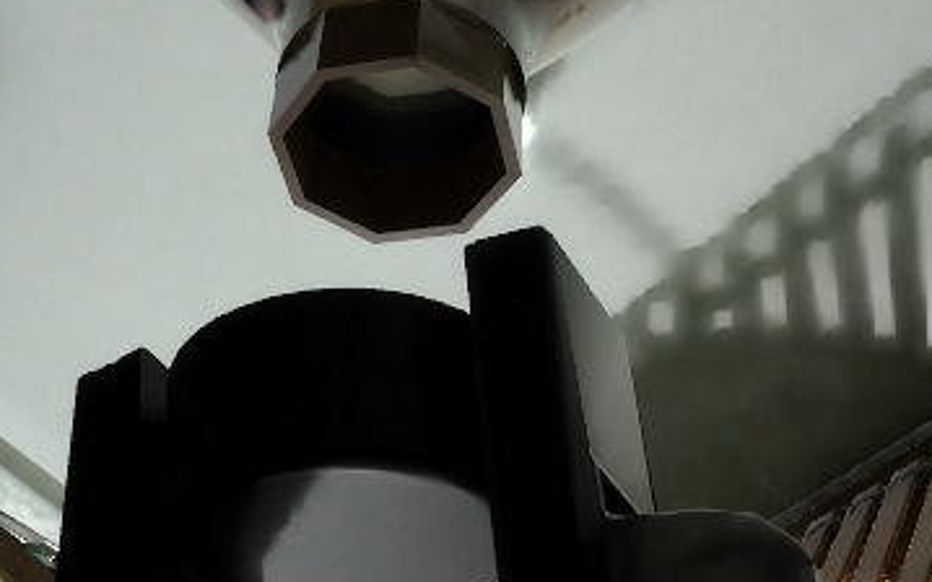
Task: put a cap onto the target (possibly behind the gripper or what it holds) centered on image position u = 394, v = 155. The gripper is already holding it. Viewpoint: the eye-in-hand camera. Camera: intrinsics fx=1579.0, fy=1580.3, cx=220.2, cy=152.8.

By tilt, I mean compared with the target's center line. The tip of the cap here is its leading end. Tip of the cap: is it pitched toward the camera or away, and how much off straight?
Toward, 9°
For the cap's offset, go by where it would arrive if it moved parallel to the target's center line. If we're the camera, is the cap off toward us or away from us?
away from us
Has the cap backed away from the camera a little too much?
Yes
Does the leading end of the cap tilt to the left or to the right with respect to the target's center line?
left
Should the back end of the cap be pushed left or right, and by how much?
Left, 7°
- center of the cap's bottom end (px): (344, 385)
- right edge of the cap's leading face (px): (522, 388)
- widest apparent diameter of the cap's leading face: 355 px
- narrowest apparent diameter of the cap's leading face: 186 px
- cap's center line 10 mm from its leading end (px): (346, 489)
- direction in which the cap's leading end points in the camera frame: [0.03, -0.77, 0.63]
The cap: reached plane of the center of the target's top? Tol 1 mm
no
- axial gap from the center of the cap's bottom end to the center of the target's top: 28.2 mm
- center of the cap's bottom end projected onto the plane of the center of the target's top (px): (368, 170)
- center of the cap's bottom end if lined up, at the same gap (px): (374, 370)
